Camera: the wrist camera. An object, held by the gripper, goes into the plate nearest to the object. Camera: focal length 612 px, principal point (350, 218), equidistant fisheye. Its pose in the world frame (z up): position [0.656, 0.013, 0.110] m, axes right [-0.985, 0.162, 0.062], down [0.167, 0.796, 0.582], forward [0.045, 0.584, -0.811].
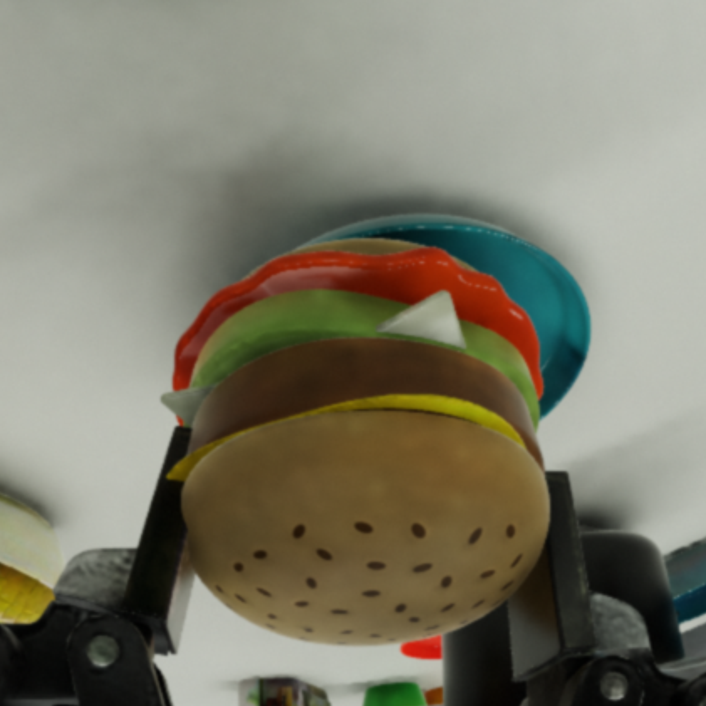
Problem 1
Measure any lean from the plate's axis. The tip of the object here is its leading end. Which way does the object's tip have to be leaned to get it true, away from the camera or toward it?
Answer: Toward
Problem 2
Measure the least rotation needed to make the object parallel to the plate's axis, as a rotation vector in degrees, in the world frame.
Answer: [-4, -2, 0]
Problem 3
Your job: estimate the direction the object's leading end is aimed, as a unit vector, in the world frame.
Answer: [-0.04, 0.07, -1.00]
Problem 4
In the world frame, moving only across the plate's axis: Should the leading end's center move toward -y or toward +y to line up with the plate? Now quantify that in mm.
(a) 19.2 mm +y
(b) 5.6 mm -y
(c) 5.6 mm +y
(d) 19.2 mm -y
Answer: a
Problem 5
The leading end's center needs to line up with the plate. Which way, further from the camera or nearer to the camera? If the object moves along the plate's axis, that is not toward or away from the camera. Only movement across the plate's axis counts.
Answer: Further
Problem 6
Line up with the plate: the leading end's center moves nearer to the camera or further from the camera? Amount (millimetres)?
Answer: Further, 18.8 mm
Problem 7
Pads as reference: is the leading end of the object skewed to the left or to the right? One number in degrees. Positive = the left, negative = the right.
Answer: +3.3
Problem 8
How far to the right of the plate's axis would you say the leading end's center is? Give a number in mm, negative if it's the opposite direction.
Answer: -10.0
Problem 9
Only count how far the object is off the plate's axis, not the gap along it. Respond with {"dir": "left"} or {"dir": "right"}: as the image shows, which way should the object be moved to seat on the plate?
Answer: {"dir": "right"}
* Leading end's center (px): (362, 360)
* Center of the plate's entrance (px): (406, 380)
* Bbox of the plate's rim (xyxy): [219, 230, 586, 474]
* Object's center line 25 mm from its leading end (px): (365, 448)
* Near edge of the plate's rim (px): (391, 232)
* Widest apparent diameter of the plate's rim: 371 px
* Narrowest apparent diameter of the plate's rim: 237 px
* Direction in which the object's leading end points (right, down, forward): [-0.01, -0.53, 0.85]
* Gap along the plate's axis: 7.4 mm
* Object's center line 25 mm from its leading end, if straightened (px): (371, 452)
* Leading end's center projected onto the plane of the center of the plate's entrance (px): (359, 336)
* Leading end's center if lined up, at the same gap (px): (410, 402)
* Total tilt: 4.7°
